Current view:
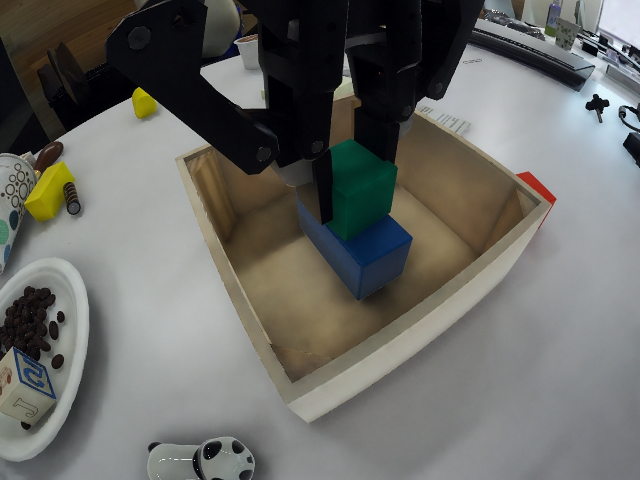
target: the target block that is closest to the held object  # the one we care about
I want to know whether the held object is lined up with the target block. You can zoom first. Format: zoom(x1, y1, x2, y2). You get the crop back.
zoom(220, 80, 460, 320)
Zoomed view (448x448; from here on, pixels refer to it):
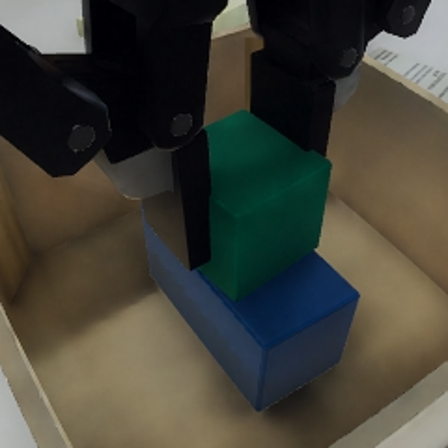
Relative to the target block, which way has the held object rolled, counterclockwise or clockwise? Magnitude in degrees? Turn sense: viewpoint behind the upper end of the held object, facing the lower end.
7 degrees counterclockwise
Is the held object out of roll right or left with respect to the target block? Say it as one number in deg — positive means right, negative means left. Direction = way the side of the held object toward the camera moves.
7
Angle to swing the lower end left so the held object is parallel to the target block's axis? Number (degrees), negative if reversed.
0
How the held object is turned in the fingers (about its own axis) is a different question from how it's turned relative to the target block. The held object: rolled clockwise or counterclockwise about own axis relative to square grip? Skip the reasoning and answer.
counterclockwise
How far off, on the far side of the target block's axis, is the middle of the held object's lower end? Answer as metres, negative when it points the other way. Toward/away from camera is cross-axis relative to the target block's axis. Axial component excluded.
0.0006
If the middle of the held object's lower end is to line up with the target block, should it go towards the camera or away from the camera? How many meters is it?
0.0006 m towards
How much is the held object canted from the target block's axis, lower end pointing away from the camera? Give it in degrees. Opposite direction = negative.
0
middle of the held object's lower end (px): (239, 240)
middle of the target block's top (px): (242, 243)
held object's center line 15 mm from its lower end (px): (240, 196)
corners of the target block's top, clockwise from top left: (137, 202), (225, 165), (363, 293), (265, 352)
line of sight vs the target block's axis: 44 degrees
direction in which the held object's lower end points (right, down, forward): [0.06, 0.62, 0.78]
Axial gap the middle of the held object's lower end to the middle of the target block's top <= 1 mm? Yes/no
yes
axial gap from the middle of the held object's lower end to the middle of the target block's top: 0.0007 m
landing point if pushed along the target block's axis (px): (239, 242)
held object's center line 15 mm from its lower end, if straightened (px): (239, 196)
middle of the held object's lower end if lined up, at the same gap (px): (242, 241)
